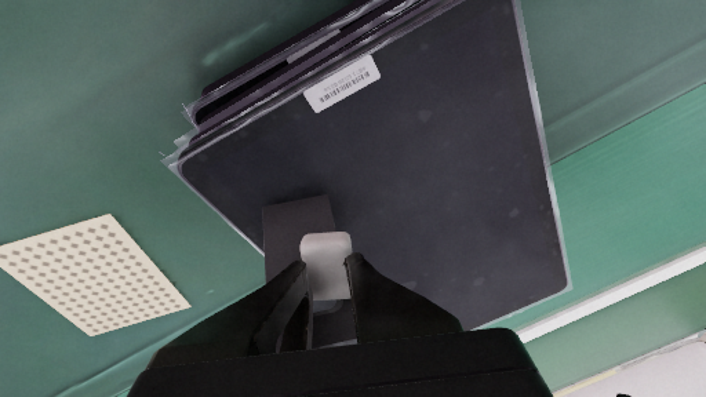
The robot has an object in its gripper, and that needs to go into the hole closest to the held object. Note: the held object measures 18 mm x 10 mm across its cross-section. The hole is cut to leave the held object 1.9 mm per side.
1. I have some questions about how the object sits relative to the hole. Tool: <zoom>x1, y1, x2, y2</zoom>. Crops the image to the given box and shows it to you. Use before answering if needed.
<zoom>230, 180, 420, 370</zoom>
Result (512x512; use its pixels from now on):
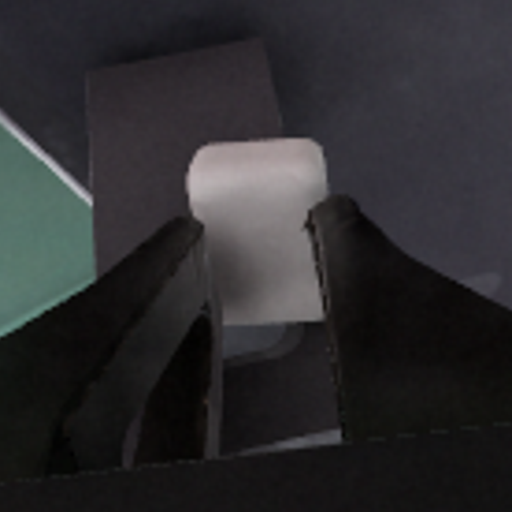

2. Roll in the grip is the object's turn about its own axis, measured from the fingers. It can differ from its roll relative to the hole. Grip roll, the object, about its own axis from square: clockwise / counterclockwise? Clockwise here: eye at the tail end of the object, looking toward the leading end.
Clockwise

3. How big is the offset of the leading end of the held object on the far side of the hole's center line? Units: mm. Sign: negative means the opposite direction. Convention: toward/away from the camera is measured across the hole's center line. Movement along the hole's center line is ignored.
-3.2

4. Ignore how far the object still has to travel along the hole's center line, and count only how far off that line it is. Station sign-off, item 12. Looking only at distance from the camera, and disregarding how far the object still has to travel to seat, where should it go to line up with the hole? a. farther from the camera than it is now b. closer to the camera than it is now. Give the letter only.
a

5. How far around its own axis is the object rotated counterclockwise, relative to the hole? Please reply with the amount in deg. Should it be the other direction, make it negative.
-12

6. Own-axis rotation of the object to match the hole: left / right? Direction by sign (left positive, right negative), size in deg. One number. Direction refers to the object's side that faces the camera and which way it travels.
-12

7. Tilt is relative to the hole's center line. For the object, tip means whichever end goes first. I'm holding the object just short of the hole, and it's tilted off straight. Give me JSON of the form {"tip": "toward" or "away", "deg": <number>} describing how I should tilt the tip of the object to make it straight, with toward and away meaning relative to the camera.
{"tip": "away", "deg": 18}

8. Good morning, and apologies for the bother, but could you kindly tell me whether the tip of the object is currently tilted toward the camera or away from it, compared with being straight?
Toward

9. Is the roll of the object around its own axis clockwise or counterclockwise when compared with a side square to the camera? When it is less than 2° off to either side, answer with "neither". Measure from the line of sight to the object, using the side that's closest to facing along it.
Clockwise

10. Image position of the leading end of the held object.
[278, 308]

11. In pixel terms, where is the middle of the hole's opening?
[208, 318]

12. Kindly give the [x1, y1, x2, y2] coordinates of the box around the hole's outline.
[133, 268, 285, 370]

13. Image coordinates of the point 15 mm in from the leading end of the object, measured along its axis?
[264, 221]

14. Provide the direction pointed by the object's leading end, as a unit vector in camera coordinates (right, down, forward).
[0.11, 0.90, 0.43]

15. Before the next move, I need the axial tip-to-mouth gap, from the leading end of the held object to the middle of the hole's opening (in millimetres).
2.3

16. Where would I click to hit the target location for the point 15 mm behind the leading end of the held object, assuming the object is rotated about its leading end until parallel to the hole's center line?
[265, 246]

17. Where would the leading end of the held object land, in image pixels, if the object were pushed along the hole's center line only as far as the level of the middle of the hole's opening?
[280, 317]
